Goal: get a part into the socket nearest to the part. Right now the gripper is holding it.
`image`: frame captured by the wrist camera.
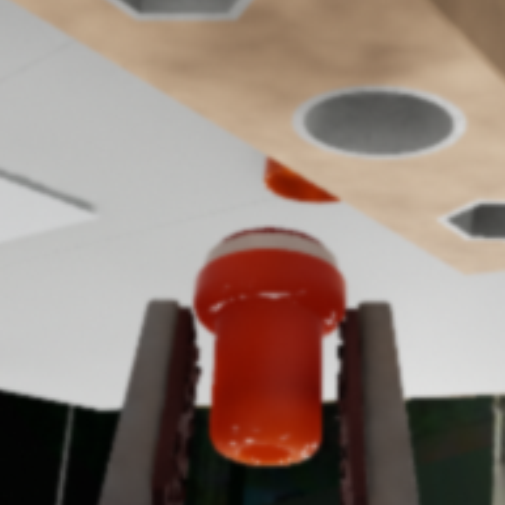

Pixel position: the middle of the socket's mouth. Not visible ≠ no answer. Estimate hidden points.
(377, 125)

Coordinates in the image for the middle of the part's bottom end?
(270, 257)

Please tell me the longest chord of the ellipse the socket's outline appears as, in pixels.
150

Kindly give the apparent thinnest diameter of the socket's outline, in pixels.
63

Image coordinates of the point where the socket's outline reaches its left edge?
(303, 121)

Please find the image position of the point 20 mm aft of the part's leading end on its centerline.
(267, 364)

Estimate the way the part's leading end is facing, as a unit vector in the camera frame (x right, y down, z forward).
[0.06, -0.90, 0.42]

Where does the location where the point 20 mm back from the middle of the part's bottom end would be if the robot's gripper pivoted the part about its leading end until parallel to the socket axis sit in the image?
(260, 371)

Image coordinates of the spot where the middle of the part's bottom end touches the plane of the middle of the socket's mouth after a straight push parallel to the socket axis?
(284, 115)

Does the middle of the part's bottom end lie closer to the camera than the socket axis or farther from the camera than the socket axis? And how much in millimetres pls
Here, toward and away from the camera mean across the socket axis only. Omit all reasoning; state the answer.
2.0 mm closer

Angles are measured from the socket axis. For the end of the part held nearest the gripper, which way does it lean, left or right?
right

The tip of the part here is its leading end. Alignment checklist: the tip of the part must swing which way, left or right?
right

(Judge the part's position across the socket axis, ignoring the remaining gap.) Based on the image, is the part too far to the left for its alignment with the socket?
Yes

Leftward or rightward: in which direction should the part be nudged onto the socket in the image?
Rightward

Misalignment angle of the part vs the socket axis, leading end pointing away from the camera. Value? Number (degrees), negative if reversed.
12.7

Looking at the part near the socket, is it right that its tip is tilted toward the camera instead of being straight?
No

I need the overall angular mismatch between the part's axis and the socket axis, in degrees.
13.2
